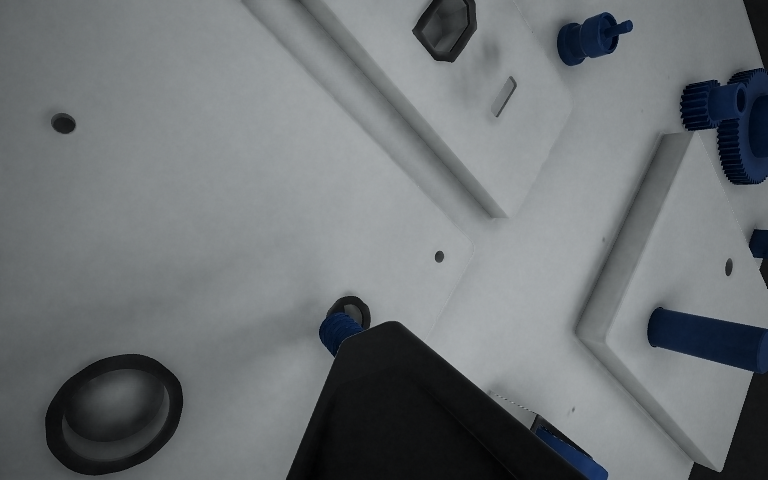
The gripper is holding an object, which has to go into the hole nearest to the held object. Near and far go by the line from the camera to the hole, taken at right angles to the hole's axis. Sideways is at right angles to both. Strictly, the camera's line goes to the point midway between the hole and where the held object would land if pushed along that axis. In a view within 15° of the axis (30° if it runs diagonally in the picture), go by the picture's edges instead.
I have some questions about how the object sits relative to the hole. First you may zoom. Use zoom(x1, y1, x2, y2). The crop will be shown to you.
zoom(220, 230, 400, 410)
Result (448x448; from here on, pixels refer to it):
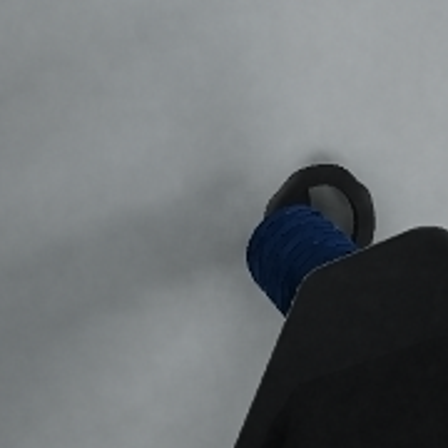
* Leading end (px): (288, 246)
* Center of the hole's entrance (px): (319, 230)
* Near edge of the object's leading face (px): (250, 228)
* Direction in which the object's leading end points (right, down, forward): [-0.46, -0.18, 0.87]
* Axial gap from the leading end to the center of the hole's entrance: 7.8 mm
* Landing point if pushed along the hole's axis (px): (249, 227)
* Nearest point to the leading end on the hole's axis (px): (361, 249)
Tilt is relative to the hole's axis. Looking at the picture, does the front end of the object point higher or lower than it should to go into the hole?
higher
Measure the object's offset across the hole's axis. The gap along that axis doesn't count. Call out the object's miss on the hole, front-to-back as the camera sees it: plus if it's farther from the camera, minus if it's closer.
-7.2 mm
